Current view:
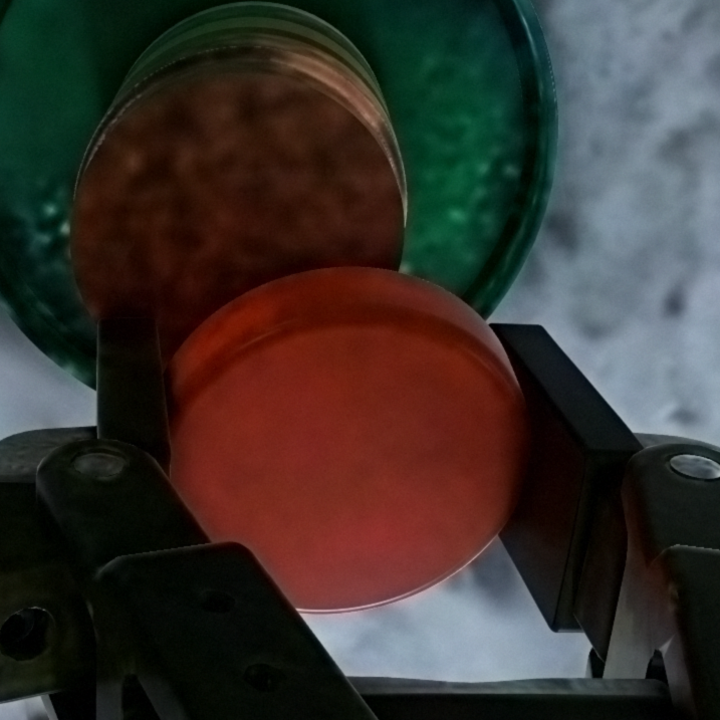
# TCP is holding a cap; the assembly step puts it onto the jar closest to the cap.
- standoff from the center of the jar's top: 8.8 mm
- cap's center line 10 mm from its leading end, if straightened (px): (334, 466)
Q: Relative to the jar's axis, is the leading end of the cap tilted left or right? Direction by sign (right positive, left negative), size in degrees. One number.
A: -4
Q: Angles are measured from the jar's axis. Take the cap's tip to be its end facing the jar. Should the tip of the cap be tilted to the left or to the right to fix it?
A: The tip should be tilted to the right.
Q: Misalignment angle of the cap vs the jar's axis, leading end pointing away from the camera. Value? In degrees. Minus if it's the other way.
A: -9
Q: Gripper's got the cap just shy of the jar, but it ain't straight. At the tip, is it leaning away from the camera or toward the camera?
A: Toward
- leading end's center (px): (329, 427)
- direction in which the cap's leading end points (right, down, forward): [0.01, -0.56, 0.83]
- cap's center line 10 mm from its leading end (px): (341, 478)
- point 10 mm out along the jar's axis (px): (233, 269)
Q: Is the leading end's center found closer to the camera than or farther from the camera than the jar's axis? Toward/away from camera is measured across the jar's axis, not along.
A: farther
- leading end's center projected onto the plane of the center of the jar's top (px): (324, 395)
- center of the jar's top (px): (234, 241)
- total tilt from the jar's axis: 10 degrees
